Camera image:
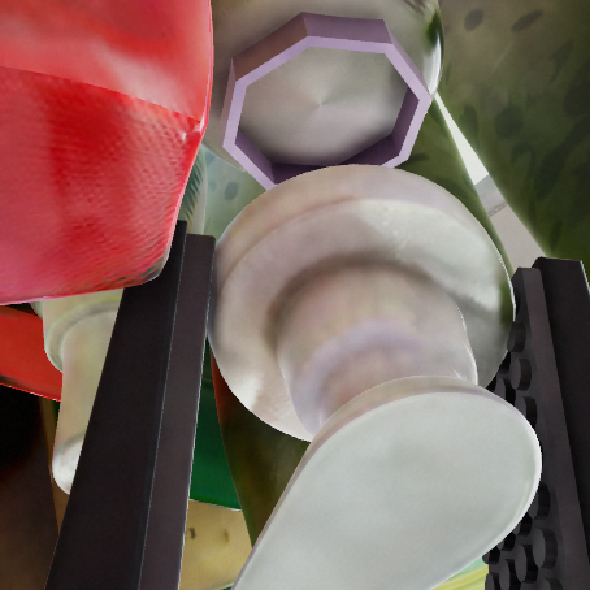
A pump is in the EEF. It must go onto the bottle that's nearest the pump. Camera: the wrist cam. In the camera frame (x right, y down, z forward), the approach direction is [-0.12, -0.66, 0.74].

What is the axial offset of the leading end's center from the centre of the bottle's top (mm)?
23.6 mm
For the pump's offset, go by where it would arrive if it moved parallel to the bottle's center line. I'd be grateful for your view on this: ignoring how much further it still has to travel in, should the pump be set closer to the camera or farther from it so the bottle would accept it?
closer
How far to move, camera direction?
3.1 mm toward the camera.
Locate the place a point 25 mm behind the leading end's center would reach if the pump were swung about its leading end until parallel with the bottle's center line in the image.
(401, 512)
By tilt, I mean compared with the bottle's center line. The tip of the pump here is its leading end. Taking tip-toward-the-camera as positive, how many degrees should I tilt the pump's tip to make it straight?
14 degrees
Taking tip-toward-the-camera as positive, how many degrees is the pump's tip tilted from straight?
-14 degrees
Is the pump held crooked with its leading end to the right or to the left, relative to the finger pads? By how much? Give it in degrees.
Left, 4°
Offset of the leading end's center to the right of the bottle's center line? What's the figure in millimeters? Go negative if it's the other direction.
-2.2
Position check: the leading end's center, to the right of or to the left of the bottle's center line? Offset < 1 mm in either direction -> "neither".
Left
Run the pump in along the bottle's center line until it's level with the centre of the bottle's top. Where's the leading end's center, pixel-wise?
(314, 145)
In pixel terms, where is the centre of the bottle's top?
(326, 122)
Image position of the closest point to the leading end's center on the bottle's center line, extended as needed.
(364, 265)
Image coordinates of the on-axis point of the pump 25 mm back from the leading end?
(392, 469)
